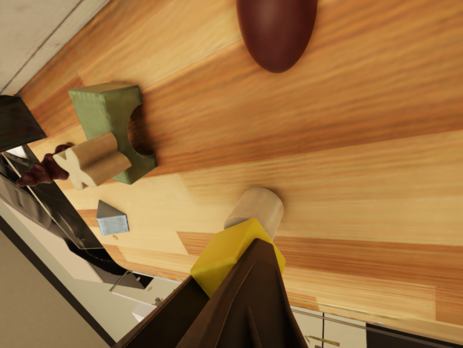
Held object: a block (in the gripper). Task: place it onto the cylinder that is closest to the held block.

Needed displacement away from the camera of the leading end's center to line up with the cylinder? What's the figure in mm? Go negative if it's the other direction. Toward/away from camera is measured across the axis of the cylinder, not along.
0.0
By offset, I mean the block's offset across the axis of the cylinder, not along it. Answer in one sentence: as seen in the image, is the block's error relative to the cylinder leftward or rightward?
Its error is rightward.
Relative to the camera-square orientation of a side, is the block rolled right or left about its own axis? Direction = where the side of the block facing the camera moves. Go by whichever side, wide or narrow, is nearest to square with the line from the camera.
right
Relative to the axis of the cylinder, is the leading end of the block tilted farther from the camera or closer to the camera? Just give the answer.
farther
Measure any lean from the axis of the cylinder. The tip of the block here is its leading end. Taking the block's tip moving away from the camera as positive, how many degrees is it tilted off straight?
6°
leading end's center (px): [249, 245]
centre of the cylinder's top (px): [245, 236]
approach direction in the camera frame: [0.43, -0.49, 0.76]
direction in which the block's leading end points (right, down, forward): [0.39, -0.41, 0.82]
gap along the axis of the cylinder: 4.0 mm
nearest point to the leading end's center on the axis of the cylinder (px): [243, 241]
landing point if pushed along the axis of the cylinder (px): [252, 240]
